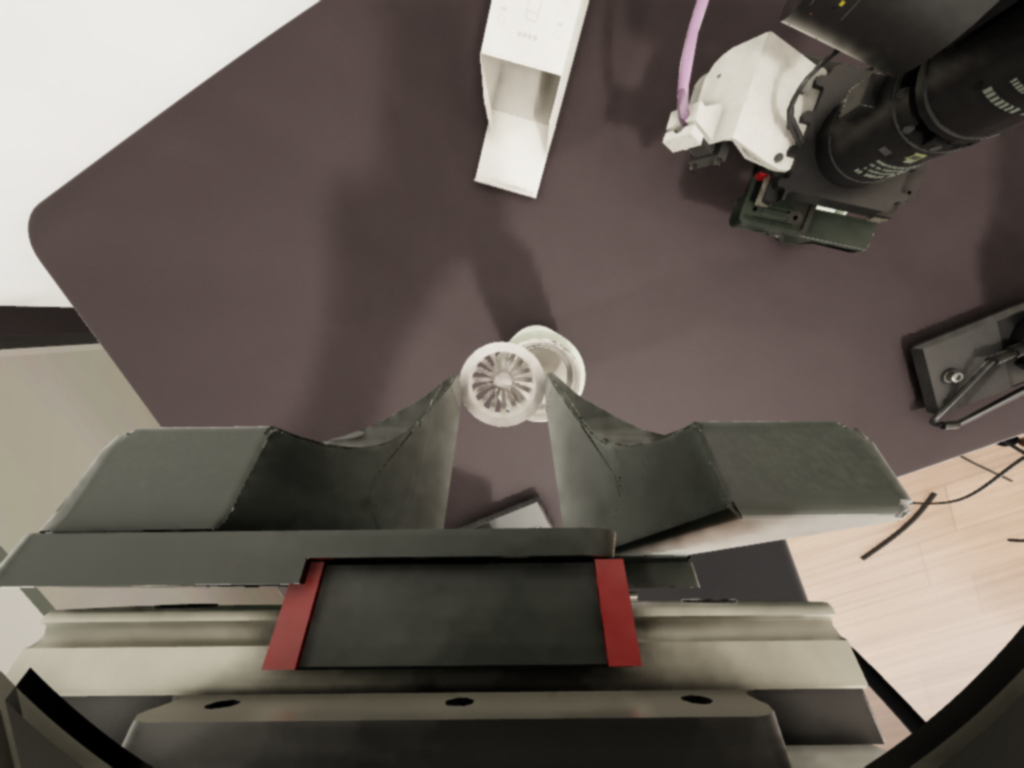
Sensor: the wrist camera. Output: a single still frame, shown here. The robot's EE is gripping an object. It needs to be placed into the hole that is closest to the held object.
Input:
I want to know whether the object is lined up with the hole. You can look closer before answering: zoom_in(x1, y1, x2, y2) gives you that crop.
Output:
zoom_in(350, 270, 610, 530)
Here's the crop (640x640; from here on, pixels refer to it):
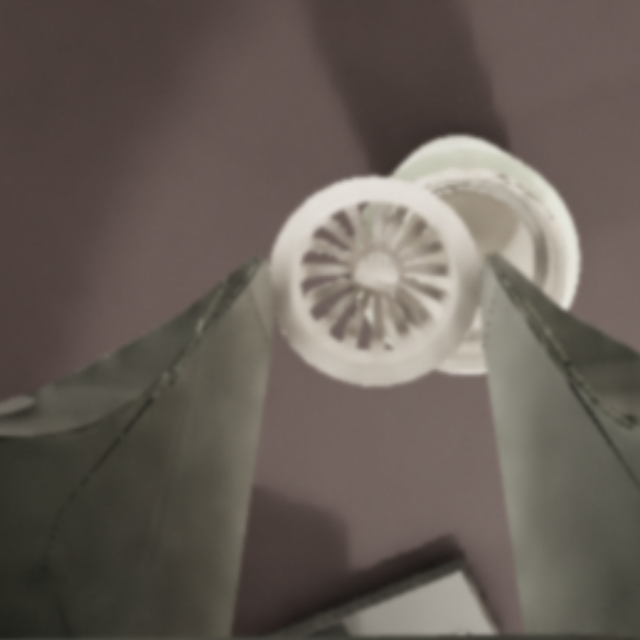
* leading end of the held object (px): (377, 268)
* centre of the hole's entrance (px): (465, 277)
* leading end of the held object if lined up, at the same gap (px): (467, 295)
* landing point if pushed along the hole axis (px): (385, 253)
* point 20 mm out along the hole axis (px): (467, 295)
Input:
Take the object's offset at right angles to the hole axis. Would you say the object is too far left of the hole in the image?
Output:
Yes
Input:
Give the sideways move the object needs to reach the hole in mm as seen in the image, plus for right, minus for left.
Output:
+19.8 mm
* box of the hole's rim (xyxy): [368, 179, 563, 369]
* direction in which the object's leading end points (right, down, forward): [0.01, -0.20, 0.98]
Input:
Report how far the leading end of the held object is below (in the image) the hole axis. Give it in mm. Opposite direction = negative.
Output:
-5.7
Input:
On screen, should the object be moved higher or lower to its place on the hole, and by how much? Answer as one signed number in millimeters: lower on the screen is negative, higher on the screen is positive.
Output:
-5.7 mm
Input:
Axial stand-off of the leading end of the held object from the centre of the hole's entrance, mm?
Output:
Unclear when looking along the axis: roughly 17 to 37 mm. A look from the side would settle it.
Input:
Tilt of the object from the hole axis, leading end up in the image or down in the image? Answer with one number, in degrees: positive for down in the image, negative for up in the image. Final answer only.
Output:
0
